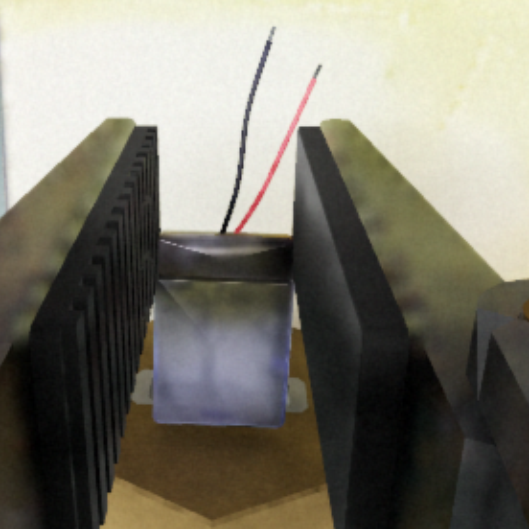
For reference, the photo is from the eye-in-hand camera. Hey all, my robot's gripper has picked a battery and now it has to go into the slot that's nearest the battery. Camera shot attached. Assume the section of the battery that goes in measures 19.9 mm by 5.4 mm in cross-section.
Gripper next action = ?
Tilt the battery's back end 9° towards the camera, pivoting on its leading end. Move the battery 11.5 mm away from the camera. Then guide it straight in.

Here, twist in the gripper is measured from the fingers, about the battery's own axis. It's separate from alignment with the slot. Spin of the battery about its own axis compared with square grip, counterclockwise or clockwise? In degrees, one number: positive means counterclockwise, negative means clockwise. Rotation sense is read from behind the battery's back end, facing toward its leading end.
0
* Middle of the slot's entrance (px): (219, 390)
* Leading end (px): (218, 420)
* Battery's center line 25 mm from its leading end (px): (225, 261)
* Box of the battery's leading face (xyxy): [151, 410, 284, 431]
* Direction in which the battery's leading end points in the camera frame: [-0.04, 0.94, 0.33]
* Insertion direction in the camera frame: [-0.04, 0.88, 0.46]
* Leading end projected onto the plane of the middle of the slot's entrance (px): (218, 429)
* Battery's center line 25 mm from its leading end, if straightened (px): (226, 270)
